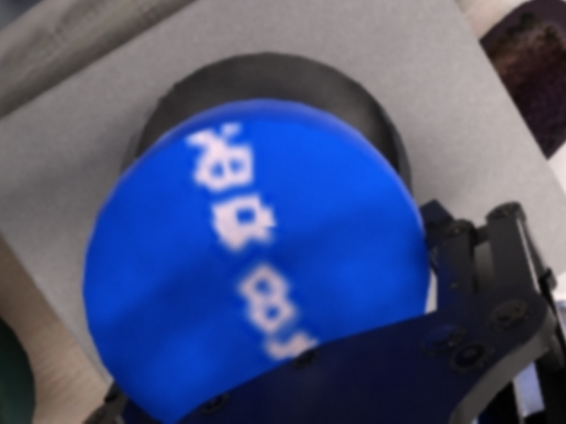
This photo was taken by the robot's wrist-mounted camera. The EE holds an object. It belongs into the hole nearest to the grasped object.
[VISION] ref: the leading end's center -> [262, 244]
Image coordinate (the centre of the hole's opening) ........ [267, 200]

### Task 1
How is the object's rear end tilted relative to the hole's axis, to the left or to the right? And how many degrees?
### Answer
0°
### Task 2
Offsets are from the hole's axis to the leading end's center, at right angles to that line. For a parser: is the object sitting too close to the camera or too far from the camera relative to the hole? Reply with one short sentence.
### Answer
It is too far from the camera.
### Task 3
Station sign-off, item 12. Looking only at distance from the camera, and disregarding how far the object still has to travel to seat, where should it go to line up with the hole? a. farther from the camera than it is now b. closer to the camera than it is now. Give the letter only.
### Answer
b
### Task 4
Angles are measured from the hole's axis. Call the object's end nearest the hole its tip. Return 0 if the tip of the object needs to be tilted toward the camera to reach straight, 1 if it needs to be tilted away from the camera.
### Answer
1
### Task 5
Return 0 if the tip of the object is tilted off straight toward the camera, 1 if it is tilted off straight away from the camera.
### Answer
0
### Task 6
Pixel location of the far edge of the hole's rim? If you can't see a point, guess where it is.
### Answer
[259, 343]
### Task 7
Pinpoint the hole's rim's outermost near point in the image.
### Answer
[275, 52]
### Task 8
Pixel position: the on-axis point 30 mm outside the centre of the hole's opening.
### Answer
[265, 236]
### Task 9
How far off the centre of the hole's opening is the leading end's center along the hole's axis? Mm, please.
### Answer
11.6 mm
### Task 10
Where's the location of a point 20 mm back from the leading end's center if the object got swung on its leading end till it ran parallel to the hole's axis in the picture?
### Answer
[261, 275]
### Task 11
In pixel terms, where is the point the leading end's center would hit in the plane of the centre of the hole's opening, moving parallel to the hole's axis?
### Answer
[263, 230]
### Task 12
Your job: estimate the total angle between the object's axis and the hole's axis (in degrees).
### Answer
2
